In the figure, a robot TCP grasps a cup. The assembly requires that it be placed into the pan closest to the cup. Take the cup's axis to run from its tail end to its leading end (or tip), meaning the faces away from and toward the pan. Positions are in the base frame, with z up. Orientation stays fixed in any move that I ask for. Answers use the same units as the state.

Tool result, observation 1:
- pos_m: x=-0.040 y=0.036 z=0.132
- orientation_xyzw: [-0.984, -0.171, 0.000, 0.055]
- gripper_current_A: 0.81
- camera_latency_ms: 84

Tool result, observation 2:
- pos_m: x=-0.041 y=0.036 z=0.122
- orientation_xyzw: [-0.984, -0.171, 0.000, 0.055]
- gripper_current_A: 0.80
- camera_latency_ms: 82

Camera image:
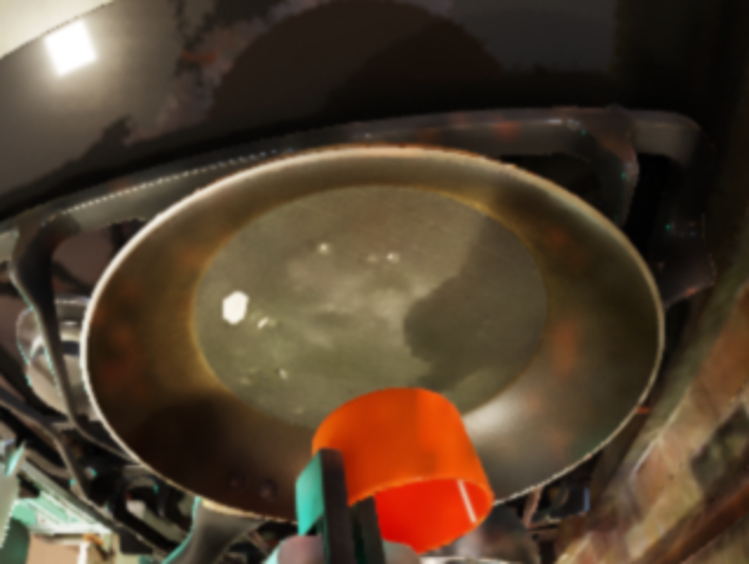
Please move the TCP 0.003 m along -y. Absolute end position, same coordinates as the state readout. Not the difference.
x=-0.041 y=0.033 z=0.122
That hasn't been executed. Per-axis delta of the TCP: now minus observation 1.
x=-0.001 y=0.000 z=-0.010
